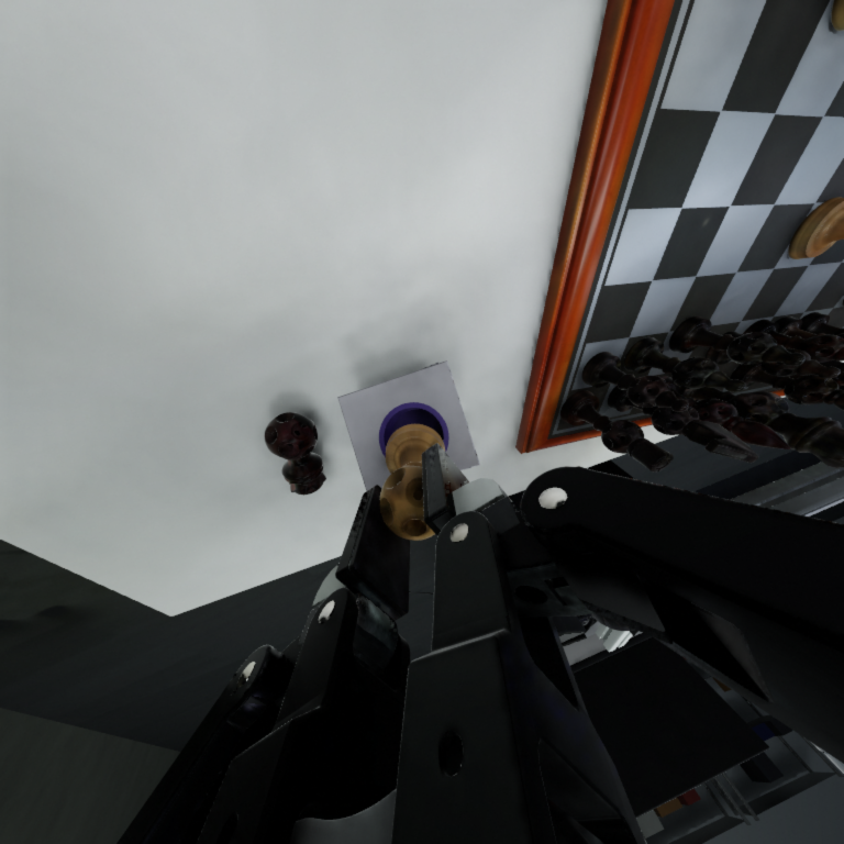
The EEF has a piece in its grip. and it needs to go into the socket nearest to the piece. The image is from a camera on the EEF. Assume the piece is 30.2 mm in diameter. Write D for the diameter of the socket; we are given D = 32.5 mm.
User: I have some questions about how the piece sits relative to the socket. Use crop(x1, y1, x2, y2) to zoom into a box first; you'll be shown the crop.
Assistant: crop(330, 400, 500, 570)
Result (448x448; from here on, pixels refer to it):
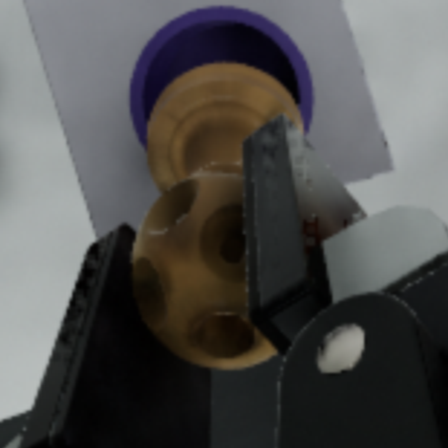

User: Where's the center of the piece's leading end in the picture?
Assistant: x=226, y=134

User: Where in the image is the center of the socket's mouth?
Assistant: x=220, y=99

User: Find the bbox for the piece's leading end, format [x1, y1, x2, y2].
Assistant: [148, 60, 303, 203]

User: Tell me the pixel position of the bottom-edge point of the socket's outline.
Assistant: x=220, y=178

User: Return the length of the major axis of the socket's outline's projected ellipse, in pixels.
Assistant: 158 px

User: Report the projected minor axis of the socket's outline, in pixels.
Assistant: 156 px

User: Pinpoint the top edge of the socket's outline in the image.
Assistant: x=220, y=19

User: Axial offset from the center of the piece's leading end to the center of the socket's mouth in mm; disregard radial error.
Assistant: Can't tell exactly when looking along the axis: probably 0 to 12 mm. A side view would settle it.

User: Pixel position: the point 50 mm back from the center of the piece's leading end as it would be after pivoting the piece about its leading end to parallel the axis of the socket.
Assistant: x=179, y=185

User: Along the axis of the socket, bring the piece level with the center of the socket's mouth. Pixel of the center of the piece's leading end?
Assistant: x=229, y=130

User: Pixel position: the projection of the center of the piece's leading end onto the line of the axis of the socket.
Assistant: x=216, y=101

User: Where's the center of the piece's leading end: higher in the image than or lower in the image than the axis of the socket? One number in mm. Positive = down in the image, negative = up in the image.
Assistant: +6.5

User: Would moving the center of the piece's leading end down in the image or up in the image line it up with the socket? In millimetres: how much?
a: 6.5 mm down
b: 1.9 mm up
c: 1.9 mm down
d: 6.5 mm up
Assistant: d

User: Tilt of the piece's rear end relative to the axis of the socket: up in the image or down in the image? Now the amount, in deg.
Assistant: Down, 16.1 degrees

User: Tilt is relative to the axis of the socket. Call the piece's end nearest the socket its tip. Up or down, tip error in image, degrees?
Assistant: Up 16.1°

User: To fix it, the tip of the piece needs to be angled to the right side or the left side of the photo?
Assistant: It needs to be angled to the right side.

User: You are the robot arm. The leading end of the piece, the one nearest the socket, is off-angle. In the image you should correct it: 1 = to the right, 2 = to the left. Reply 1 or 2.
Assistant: 1

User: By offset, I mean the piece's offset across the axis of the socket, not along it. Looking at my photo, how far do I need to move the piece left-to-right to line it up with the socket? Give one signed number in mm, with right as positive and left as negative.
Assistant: -1.9 mm
